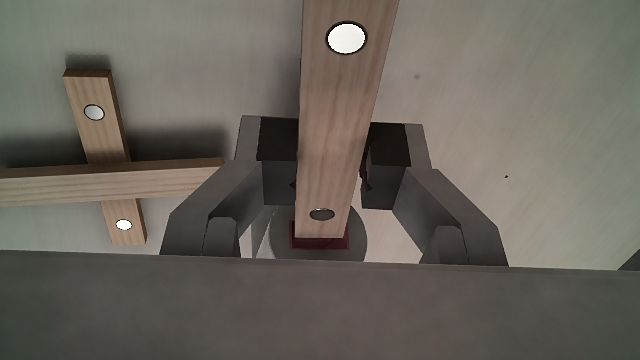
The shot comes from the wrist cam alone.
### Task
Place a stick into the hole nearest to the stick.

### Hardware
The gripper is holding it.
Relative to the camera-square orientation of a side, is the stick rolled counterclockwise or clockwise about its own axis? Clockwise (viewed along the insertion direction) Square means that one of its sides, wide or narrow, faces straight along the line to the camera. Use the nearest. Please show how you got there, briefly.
Across its leading end, its midline runs from (294, 228) to (342, 229)
Square to the camera, that would run from (294, 226) to (342, 232)
So it's rolled about 7° counterclockwise
Answer: counterclockwise
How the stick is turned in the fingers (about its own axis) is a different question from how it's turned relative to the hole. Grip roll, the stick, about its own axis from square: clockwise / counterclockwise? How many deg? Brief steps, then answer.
Across its leading end, its midline runs from (294, 228) to (342, 229)
Square in the fingers, that would run from (294, 228) to (342, 230)
So it's rolled about 1° counterclockwise
Answer: 1° counterclockwise
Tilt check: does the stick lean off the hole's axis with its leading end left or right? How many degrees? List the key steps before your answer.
Leading end at (318, 229)
50 mm back along its center line: (329, 145)
If it were straight, that would be at (362, 163)
The difference has a component of 31.9 px left
At about 3.57 px/mm, that's 31.9 / 3.57 = 8.9 mm
Its back end leans asin(8.9 / 50) = 10° that way, so its leading end points right
Answer: 10° right
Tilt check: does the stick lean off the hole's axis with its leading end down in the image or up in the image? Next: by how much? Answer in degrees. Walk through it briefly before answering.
Leading end at (318, 229)
50 mm back along its center line: (329, 145)
If it were straight, that would be at (362, 163)
The difference has a component of 16.9 px up in the image
At about 3.19 px/mm, that's 16.9 / 3.19 = 5.3 mm
Its back end leans asin(5.3 / 50) = 6° that way, so its leading end points down in the image
Answer: 6° down
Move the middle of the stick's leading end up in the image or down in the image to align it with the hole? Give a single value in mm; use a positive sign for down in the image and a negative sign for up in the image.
0.2
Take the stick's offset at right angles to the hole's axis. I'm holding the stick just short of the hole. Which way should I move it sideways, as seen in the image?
Right.
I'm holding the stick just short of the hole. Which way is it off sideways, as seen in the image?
Left.
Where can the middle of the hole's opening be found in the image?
(319, 235)
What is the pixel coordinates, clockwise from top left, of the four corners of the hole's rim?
(291, 221), (344, 223), (347, 249), (292, 248)
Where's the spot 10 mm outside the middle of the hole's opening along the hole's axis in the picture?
(325, 225)
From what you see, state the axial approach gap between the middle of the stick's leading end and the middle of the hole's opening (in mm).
5.9
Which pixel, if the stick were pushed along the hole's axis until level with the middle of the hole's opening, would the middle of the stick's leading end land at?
(315, 234)
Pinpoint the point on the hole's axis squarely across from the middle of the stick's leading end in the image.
(323, 229)
